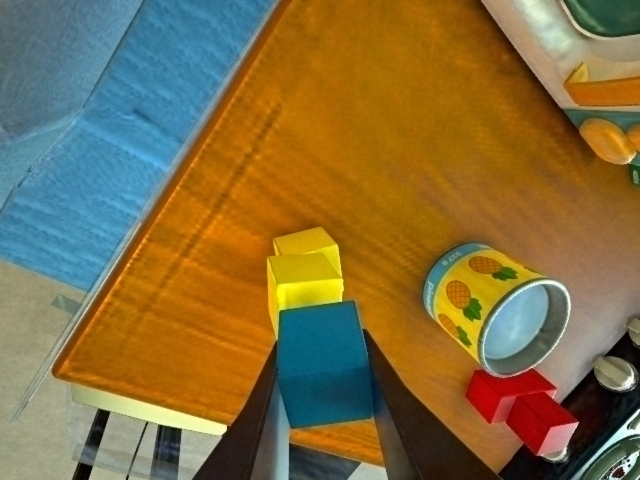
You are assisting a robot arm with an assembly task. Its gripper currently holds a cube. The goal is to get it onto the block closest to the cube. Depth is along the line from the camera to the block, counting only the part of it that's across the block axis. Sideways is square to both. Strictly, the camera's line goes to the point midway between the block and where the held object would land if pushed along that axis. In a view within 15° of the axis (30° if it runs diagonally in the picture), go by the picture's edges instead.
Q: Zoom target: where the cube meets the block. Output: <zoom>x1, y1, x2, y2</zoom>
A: <zoom>210, 270, 390, 450</zoom>
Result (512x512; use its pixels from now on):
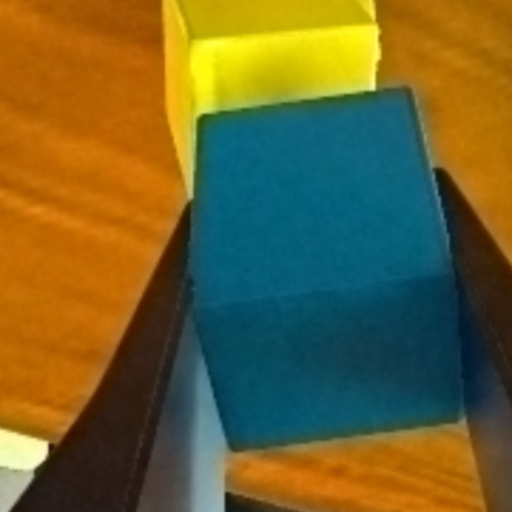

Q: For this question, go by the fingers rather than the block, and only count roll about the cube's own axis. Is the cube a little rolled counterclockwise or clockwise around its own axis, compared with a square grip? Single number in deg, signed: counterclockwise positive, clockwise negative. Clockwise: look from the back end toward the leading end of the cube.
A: +1

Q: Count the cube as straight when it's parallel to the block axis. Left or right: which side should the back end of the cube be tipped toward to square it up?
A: Right

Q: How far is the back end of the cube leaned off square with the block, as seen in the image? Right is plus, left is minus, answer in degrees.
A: -15°

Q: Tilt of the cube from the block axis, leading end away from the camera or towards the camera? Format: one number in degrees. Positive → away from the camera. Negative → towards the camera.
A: -5

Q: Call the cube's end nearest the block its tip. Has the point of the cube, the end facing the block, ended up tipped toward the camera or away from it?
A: Toward the camera

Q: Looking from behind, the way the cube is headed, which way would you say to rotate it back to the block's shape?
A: Clockwise.

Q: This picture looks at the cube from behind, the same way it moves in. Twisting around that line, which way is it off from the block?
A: Counterclockwise.

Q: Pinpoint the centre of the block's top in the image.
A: (286, 122)

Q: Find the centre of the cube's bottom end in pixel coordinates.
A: (317, 174)

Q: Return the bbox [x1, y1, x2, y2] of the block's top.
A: [188, 20, 381, 221]

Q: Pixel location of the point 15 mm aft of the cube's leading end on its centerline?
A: (326, 265)

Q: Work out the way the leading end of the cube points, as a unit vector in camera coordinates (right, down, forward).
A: [-0.07, -0.53, 0.84]

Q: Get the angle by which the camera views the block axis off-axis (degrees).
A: 37

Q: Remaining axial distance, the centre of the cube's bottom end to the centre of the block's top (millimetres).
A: 14 mm

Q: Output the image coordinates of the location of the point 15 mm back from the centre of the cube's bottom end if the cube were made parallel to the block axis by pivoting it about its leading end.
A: (352, 247)

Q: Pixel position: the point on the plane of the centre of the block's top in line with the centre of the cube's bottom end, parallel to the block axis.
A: (291, 120)
